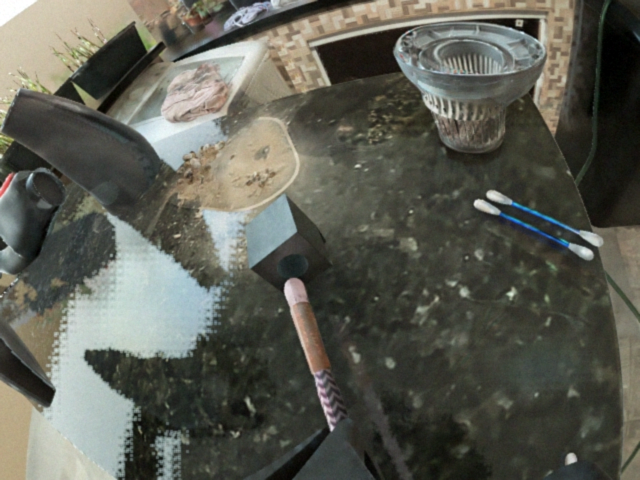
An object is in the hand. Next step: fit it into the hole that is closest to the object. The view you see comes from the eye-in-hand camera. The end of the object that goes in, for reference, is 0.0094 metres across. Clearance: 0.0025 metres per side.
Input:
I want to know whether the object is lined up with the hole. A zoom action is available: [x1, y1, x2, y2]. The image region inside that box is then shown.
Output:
[240, 250, 350, 360]
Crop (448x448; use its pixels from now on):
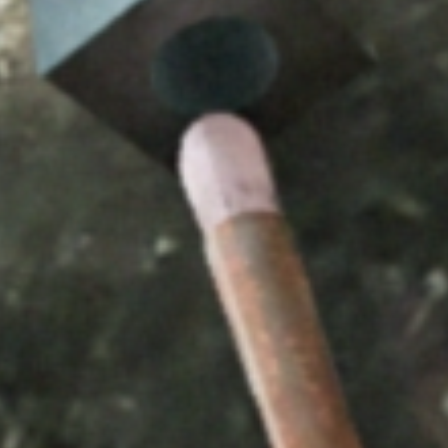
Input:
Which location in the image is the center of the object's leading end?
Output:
(210, 120)
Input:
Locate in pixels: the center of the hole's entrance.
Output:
(215, 68)
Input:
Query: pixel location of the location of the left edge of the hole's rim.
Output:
(151, 84)
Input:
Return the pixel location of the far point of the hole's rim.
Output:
(227, 114)
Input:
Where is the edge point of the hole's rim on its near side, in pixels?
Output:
(202, 18)
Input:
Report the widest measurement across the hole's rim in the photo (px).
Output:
131 px
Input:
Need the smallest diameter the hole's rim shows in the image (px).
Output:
97 px
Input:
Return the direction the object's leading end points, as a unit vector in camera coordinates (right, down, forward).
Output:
[-0.30, -0.68, 0.67]
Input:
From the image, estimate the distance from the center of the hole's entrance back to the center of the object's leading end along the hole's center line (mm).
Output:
3.6 mm
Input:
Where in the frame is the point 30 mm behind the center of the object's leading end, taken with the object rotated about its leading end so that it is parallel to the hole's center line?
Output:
(266, 327)
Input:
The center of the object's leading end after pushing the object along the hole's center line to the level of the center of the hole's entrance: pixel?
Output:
(205, 100)
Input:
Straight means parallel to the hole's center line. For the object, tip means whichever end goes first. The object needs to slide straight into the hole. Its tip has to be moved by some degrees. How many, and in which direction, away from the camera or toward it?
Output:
10 degrees, away from the camera.
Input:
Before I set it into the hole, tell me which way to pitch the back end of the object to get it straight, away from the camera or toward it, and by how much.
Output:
Toward the camera by 10°
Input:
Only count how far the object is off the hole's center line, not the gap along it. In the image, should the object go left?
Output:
No
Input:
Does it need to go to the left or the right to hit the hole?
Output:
right
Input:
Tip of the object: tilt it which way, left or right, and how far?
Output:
2° to the right
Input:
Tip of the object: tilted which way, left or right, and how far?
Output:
2° to the left
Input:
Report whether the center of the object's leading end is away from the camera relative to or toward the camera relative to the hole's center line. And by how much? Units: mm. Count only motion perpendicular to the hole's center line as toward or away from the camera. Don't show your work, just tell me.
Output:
away, 4.3 mm
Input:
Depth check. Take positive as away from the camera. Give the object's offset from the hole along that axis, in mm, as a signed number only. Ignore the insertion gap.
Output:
+4.3
